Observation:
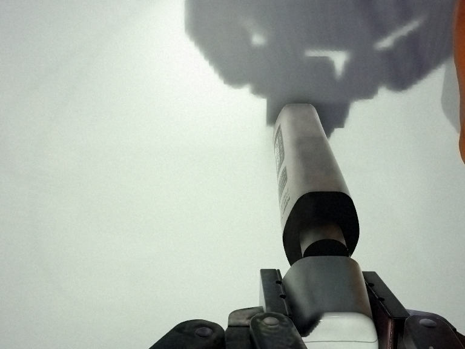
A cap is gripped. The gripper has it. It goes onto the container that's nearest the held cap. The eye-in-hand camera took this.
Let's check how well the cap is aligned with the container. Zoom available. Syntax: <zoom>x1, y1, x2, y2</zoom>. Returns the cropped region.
<zoom>210, 159, 400, 349</zoom>
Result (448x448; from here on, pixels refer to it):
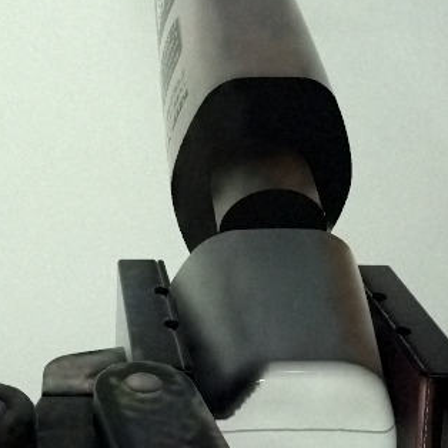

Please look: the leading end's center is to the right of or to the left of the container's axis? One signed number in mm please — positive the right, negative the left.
-5.6

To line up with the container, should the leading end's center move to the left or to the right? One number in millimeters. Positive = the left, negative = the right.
-5.6

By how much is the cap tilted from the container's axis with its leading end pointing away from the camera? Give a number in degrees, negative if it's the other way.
-7

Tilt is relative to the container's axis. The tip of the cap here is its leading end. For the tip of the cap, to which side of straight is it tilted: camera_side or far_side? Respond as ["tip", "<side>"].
["tip", "camera_side"]

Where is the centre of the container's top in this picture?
(272, 231)

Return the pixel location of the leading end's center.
(258, 329)

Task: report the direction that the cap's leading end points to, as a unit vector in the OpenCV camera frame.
[0.00, -0.61, 0.79]

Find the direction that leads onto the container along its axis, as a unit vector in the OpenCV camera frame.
[0.02, -0.51, 0.86]

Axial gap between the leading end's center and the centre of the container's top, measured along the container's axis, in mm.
20.4 mm

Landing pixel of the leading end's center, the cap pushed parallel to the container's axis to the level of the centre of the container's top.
(239, 237)
